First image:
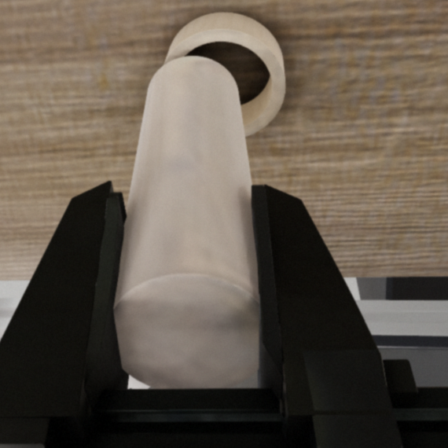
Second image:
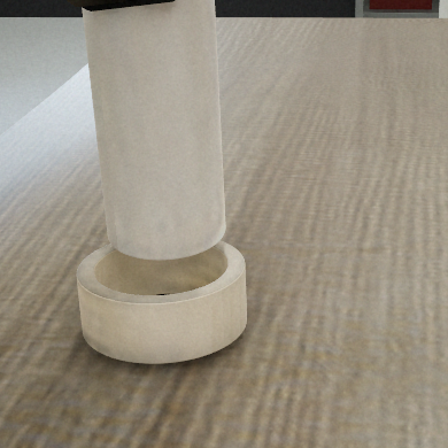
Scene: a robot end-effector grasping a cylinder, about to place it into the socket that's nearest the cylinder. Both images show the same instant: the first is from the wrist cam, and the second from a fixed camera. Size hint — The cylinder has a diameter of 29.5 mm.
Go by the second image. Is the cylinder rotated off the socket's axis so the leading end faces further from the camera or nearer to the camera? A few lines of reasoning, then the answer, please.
If it were straight, the cylinder would be seen about 68° from end-on
It's seen about 62° from end-on
Its tail end leans 68 - 62 = 6° nearer to the camera, so its leading end points further from the camera
Answer: further
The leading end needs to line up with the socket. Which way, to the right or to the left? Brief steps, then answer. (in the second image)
Leading end at [167, 231], socket at [161, 265]
Gap along the axis ≈ 5.1 mm
Pushed straight in, it lands at [168, 250]
Its miss has a component of 7.9 px to the right
Scale that way ≈ 4.05 px/mm
Offset = 7.9 / 4.05 = 2.0 mm
Answer: left
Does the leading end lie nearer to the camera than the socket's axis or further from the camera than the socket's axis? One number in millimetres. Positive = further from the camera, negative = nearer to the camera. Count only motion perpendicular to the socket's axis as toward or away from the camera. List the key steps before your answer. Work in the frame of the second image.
The second image: leading end at [167, 231], socket at [161, 265]
The first image: leading end at [192, 97], socket at [222, 87]
Let g be the gap along the axis, d the offset away from the second image's camera, and s the offset to the right in the second image
s ≈ 2.0 mm
In the second image it looks 8.3 mm out along the axis: 0.91 g + 0.41 d = 8.3
In the first image it looks -8.9 mm across the axis (right is positive): -0.9 d - 0.44 s = -8.9
Solving: g = 5.1 mm, d = 8.9 mm
Answer: 8.9
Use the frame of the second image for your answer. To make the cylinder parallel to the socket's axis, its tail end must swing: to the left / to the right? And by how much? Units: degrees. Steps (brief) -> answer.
Leading end at [167, 231]
50 mm back along its center line: [151, 38]
If it were straight, that would be at [153, 33]
The difference has a component of 2.9 px to the left
At about 4.38 px/mm, that's 2.9 / 4.38 = 0.7 mm
Its tail end leans asin(0.7 / 50) = 1° that way, so its leading end points to the right
Answer: right, 1°
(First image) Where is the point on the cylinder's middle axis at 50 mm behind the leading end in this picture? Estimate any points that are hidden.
[191, 192]
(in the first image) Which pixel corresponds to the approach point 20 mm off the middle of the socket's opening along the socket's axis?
[218, 118]
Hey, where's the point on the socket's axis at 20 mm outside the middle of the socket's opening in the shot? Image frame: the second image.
[156, 188]
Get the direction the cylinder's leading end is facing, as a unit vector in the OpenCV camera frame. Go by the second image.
[0.01, 0.88, 0.47]
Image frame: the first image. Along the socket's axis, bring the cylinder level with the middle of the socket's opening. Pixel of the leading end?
[194, 89]
